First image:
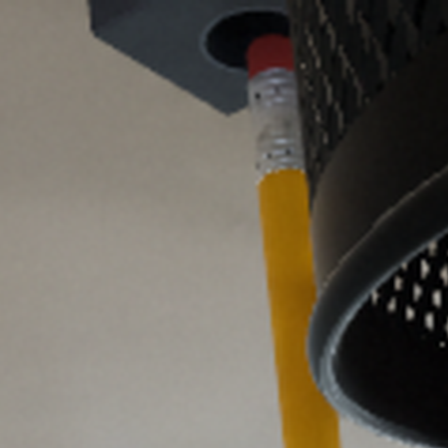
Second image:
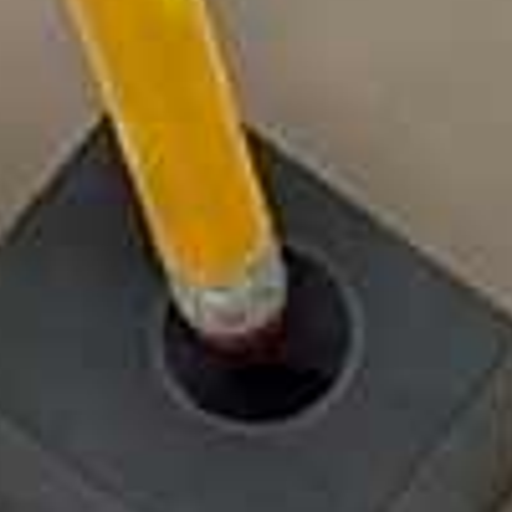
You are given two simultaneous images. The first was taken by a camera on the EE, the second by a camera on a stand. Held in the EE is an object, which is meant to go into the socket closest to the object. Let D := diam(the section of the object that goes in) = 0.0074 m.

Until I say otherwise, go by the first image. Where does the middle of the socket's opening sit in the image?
(255,41)
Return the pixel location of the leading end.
(272,49)
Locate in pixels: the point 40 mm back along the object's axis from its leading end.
(304,370)
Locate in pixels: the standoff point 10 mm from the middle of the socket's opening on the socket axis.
(264,125)
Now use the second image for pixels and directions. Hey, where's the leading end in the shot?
(236,302)
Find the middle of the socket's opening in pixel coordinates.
(256,333)
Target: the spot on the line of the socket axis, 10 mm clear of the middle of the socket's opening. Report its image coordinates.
(251,284)
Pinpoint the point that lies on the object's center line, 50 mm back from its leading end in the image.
(155,54)
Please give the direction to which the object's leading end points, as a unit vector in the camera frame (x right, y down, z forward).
[-0.02, 0.39, 0.92]
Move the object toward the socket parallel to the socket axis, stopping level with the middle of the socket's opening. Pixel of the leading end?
(237,309)
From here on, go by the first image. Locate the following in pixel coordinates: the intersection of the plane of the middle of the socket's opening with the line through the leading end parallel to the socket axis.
(271,36)
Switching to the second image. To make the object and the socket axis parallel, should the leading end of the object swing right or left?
left
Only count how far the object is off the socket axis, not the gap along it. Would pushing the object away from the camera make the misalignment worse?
Yes
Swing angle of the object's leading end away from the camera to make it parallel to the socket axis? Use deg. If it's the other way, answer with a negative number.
-1
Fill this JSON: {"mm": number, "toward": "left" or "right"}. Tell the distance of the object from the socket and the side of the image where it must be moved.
{"mm": 1.1, "toward": "right"}
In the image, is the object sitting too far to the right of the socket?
No
